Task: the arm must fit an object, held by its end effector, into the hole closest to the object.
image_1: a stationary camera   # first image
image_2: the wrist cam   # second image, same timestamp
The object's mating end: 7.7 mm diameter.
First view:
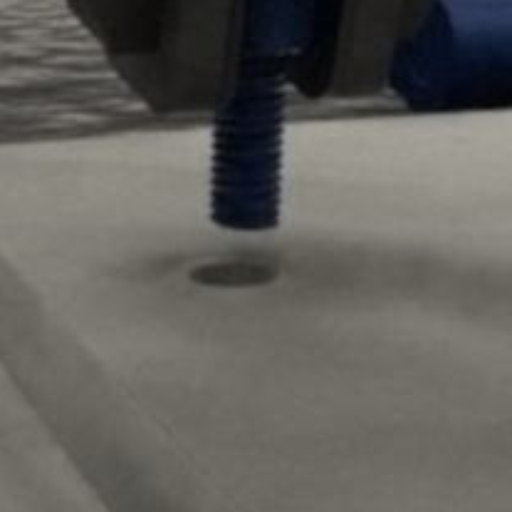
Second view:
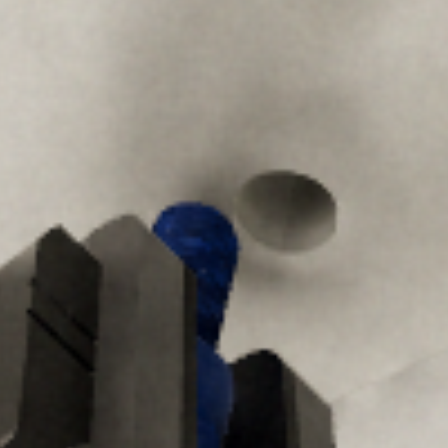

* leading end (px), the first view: [244, 222]
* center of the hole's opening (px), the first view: [232, 273]
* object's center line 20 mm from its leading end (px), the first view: [252, 32]
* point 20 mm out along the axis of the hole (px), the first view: [233, 75]
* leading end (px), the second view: [196, 237]
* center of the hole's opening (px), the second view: [286, 214]
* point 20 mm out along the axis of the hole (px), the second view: [252, 368]
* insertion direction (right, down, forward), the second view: [0.11, -0.65, 0.75]
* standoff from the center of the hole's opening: 3 mm
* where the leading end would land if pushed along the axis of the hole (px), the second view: [202, 212]
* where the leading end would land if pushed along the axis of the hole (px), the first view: [244, 253]

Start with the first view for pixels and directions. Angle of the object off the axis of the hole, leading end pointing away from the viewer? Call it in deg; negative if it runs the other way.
1

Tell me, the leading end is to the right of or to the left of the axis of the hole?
right

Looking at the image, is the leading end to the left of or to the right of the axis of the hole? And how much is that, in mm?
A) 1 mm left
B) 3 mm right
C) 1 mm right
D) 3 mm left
C

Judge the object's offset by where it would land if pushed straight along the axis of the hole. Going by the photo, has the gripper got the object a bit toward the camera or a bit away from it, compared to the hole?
A bit away from the camera, 7 mm.

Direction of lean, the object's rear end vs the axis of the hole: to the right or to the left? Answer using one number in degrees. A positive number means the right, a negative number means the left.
1
